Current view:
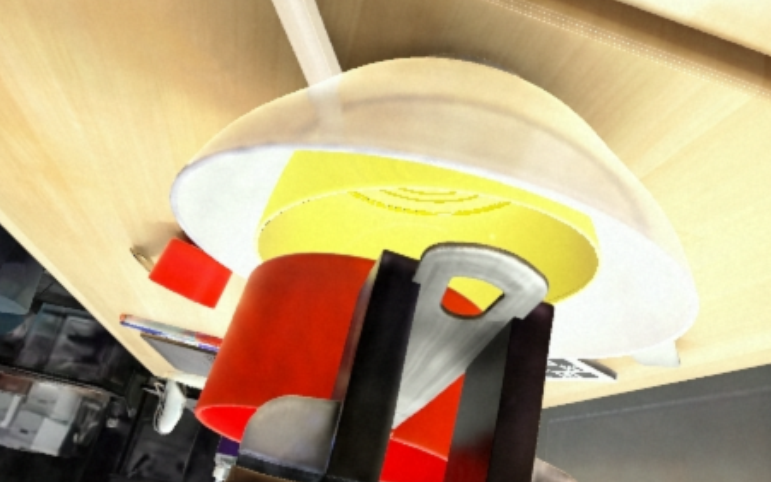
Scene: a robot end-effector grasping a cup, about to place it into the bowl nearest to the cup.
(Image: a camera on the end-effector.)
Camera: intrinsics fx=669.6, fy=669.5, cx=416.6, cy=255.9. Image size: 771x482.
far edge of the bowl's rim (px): [405, 336]
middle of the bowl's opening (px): [424, 281]
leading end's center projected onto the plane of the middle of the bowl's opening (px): [383, 271]
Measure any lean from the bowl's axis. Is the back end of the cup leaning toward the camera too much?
Yes
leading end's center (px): [373, 310]
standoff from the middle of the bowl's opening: 14.3 mm
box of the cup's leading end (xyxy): [253, 248, 496, 357]
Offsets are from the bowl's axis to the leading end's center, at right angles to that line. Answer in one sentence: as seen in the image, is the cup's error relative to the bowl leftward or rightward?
Its error is leftward.
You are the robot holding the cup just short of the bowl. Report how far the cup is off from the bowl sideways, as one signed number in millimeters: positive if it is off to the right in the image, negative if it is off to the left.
-14.6 mm
